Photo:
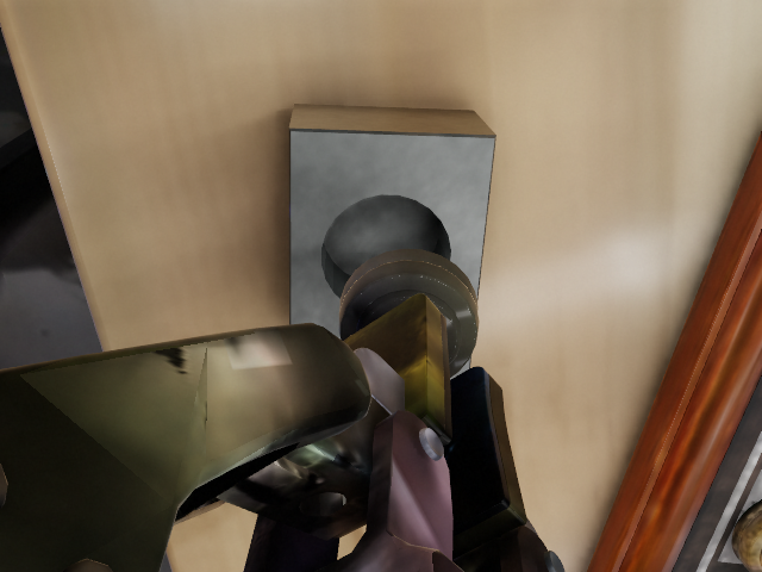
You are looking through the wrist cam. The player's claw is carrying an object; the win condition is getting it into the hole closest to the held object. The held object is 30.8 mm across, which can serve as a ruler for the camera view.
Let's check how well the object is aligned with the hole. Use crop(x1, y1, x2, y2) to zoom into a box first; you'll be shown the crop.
crop(200, 120, 530, 450)
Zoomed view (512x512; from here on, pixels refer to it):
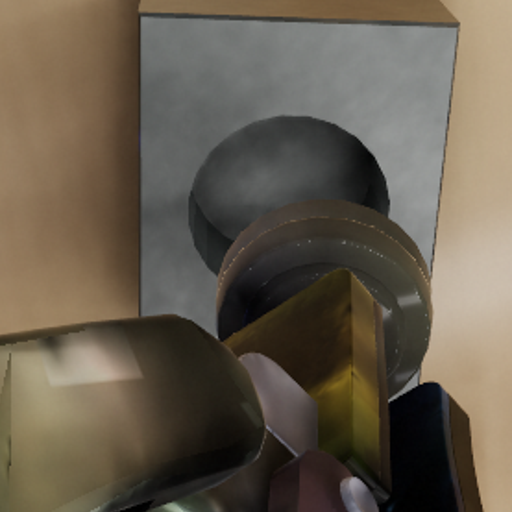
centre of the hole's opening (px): (289, 212)
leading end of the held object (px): (323, 296)
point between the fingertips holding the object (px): (341, 378)
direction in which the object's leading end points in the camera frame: [0.03, -0.47, 0.88]
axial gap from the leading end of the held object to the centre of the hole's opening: 23.0 mm
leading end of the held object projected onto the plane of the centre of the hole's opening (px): (309, 233)
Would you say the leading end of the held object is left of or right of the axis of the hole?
right
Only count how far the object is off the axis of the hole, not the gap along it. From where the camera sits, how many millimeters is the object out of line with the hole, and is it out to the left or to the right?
2.5 mm, to the right
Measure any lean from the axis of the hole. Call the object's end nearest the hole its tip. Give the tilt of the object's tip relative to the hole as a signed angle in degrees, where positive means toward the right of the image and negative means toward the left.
+6°
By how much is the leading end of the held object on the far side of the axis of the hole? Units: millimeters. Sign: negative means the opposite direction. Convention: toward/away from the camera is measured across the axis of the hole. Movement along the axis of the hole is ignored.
4.4
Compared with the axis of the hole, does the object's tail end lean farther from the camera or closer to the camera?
farther
